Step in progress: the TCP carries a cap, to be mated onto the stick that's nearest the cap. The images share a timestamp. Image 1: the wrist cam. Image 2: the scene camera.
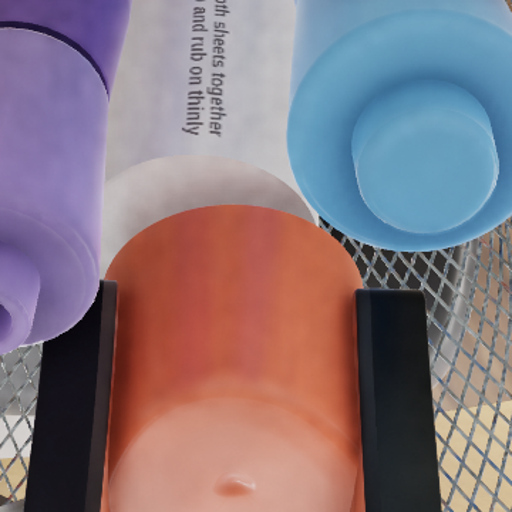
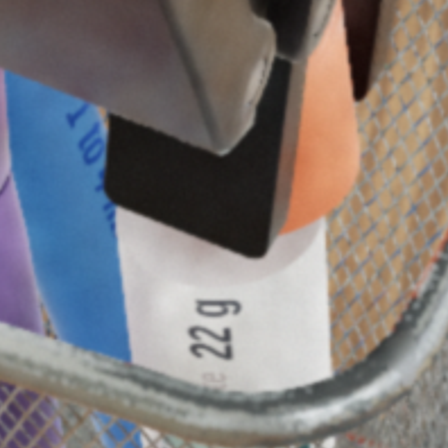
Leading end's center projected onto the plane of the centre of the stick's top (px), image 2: (250, 194)
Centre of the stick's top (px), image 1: (197, 245)
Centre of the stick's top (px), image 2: (219, 210)
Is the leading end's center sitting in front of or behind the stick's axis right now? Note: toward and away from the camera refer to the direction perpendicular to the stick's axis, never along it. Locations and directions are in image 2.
Behind
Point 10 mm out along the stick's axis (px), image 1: (194, 314)
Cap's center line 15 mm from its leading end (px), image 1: (233, 408)
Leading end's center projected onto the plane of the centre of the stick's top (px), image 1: (233, 262)
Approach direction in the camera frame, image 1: [0.01, -0.72, 0.69]
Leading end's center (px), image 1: (232, 300)
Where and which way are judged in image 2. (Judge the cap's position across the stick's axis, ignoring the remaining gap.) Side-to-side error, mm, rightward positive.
4.0 mm
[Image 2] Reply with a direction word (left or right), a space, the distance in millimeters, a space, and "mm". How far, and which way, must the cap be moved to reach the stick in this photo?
left 4.0 mm
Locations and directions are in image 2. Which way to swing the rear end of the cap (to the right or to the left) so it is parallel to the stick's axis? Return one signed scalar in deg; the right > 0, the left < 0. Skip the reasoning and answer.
+1
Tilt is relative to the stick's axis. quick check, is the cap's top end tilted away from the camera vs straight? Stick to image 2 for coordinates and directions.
yes
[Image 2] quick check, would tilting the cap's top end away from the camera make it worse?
yes
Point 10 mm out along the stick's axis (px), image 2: (214, 153)
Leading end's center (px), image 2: (248, 163)
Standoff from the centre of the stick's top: 5.5 mm
